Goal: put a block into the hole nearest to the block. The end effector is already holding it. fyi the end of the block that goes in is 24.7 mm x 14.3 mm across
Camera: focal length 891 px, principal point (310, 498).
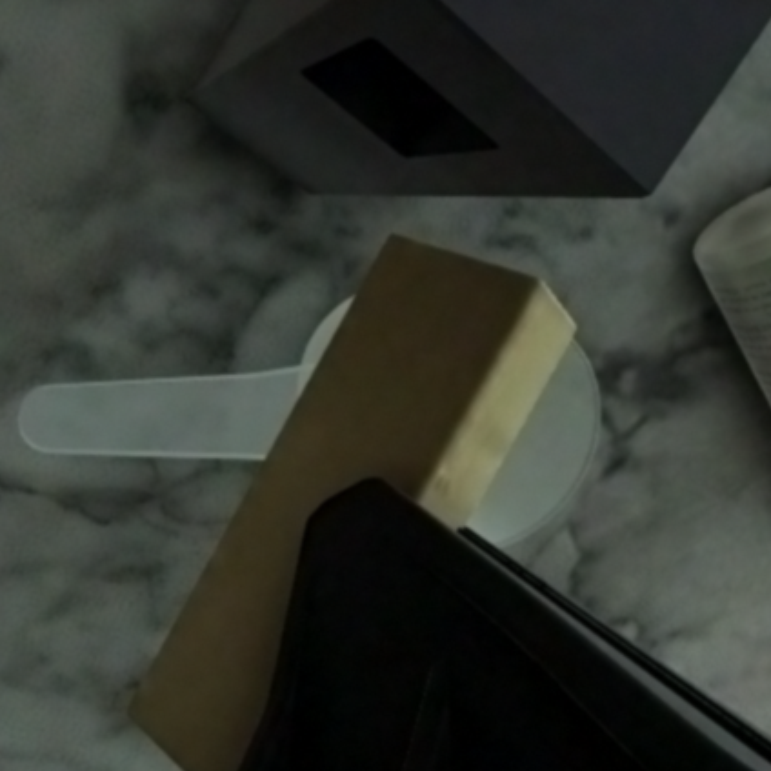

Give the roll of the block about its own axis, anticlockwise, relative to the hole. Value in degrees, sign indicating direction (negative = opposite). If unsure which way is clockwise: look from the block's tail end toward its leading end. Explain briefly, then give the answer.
Across its leading end, its midline runs from (413, 255) to (563, 302)
Matched to the hole, that would run from (440, 277) to (535, 276)
So it's rolled about 29° clockwise
Answer: -29
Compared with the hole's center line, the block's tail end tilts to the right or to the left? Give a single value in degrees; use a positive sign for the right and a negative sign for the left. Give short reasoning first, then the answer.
Leading end at (483, 277)
50 mm back along its center line: (298, 608)
If it were straight, that would be at (277, 588)
The difference has a component of 25.2 px to the right
At about 7.33 px/mm, that's 25.2 / 7.33 = 3.4 mm
Its tail end leans asin(3.4 / 50) = 4° that way, so its leading end points to the left
Answer: 4
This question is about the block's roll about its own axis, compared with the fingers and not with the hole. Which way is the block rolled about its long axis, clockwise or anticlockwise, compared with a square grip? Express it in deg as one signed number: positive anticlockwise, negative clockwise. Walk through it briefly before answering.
Across its leading end, its midline runs from (413, 255) to (563, 302)
Square in the fingers, that would run from (429, 269) to (547, 286)
So it's rolled about 19° clockwise
Answer: -19
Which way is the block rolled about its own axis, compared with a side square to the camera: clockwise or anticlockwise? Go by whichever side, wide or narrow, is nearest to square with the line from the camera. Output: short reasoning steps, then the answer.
Across its leading end, its midline runs from (413, 255) to (563, 302)
Square to the camera, that would run from (401, 233) to (566, 322)
So it's rolled about 35° anticlockwise
Answer: anticlockwise
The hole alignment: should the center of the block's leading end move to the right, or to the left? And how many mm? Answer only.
left, 20.6 mm
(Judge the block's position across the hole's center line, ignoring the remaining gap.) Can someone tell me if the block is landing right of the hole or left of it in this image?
It's landing right of it.
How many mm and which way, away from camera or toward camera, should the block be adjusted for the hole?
14.7 mm toward the camera.
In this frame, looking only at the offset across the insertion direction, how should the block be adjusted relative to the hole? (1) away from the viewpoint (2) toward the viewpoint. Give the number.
2
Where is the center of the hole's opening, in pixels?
(390, 106)
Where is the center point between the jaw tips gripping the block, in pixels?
(387, 514)
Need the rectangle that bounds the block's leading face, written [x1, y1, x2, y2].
[388, 229, 581, 327]
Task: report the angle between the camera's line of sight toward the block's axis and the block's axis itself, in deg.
75°
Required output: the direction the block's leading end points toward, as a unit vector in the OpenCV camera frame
[0.48, -0.87, -0.04]
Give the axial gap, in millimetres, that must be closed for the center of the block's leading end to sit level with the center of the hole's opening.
7.2 mm
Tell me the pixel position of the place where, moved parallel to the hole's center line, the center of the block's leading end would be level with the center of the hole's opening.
(514, 229)
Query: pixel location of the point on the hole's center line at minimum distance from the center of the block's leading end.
(355, 162)
